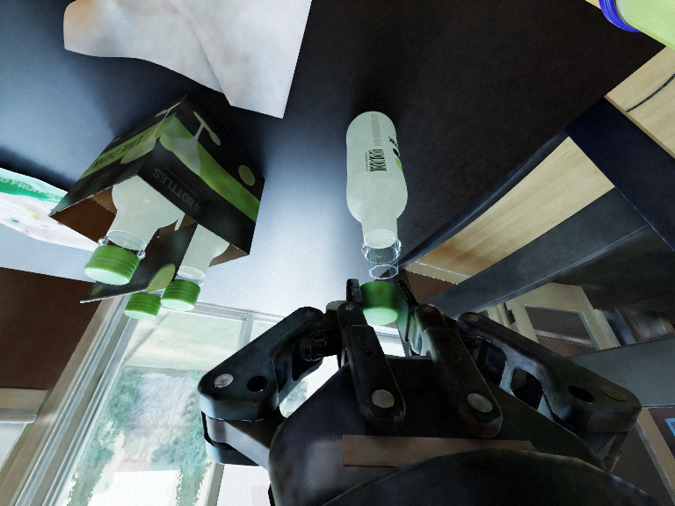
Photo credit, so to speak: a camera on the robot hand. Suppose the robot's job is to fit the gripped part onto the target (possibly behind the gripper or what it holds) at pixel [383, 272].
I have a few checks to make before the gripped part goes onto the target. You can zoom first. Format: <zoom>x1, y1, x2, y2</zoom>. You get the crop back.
<zoom>300, 250, 400, 350</zoom>
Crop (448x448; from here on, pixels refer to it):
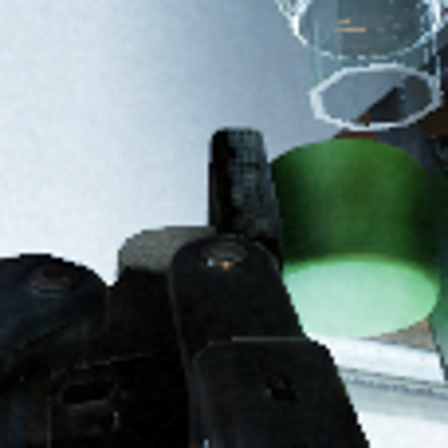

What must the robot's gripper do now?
Tilt the gripped part's tail end 6 degrees to the far side, pivoting on its leading end. Shift the gripped part 6.2 mm right. Then slide it straight on.

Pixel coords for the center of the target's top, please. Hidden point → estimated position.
(376, 97)

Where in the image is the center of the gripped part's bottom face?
(340, 186)

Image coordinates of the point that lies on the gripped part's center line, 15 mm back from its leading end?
(348, 282)

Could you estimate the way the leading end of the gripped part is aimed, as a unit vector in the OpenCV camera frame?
[0.02, -0.77, 0.64]

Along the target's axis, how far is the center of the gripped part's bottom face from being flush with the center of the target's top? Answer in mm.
13.9 mm

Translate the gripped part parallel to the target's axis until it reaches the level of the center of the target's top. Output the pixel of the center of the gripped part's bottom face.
(334, 100)

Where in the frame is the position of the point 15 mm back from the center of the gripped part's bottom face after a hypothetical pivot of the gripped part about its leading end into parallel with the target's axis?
(347, 287)

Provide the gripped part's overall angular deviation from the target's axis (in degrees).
6 degrees
